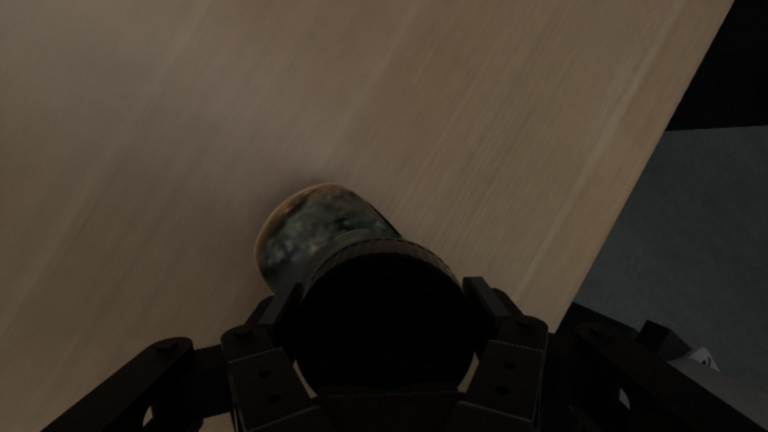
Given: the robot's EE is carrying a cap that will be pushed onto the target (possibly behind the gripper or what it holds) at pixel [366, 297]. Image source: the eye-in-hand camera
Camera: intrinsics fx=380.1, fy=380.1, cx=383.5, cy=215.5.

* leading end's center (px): [384, 315]
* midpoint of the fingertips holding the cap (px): [383, 303]
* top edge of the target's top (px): [366, 228]
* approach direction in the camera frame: [-0.36, -0.15, 0.92]
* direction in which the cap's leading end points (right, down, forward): [-0.02, -0.18, 0.98]
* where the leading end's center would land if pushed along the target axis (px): [366, 296]
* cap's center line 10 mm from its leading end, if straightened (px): [393, 326]
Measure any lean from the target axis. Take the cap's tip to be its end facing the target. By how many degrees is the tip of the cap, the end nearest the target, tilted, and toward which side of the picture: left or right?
20° to the right
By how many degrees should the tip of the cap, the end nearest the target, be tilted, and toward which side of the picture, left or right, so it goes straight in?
20° to the left
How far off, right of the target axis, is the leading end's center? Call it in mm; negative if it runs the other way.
-0.2
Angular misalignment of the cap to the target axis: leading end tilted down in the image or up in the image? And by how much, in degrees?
1 deg up
